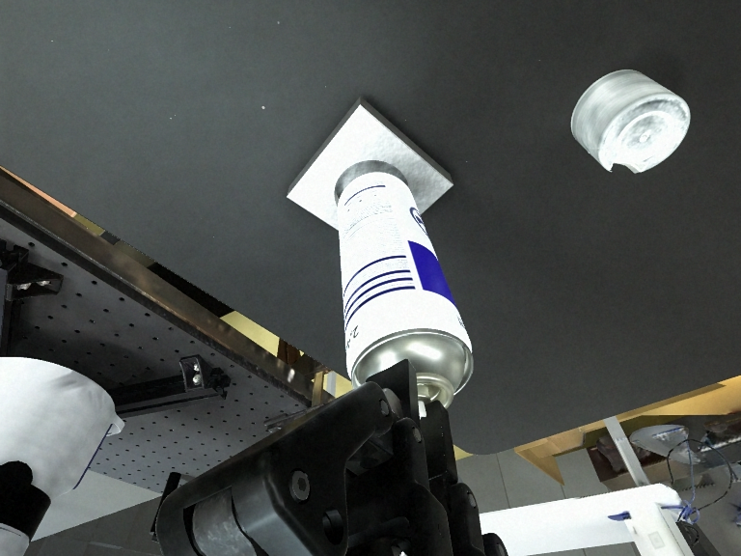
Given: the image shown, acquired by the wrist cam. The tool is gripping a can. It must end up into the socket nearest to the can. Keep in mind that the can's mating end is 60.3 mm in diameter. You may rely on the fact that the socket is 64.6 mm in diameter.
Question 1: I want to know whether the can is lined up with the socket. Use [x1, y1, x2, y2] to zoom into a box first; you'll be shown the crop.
[180, 80, 590, 490]
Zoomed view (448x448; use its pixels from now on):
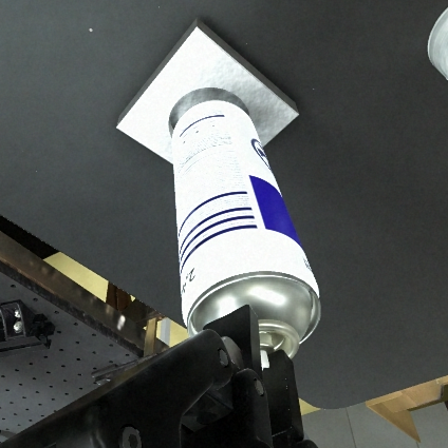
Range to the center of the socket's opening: 34.2 cm
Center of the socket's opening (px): (209, 126)
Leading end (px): (213, 137)
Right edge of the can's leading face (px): (253, 134)
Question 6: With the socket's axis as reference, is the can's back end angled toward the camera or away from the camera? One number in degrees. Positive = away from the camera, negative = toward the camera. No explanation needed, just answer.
-5
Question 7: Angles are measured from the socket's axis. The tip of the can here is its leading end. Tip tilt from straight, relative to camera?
5° away from the camera.
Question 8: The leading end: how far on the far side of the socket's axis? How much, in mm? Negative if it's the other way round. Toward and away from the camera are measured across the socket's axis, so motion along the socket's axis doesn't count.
-5.4
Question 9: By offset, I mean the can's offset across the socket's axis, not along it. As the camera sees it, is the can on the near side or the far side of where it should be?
the near side
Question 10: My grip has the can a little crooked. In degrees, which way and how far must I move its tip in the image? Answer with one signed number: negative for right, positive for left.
-5°
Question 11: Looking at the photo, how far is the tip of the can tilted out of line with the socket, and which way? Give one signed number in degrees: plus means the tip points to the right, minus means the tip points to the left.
-5°
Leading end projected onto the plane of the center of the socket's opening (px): (212, 119)
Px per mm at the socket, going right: 1.3
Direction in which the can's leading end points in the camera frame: [-0.09, -0.61, 0.78]
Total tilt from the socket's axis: 7°
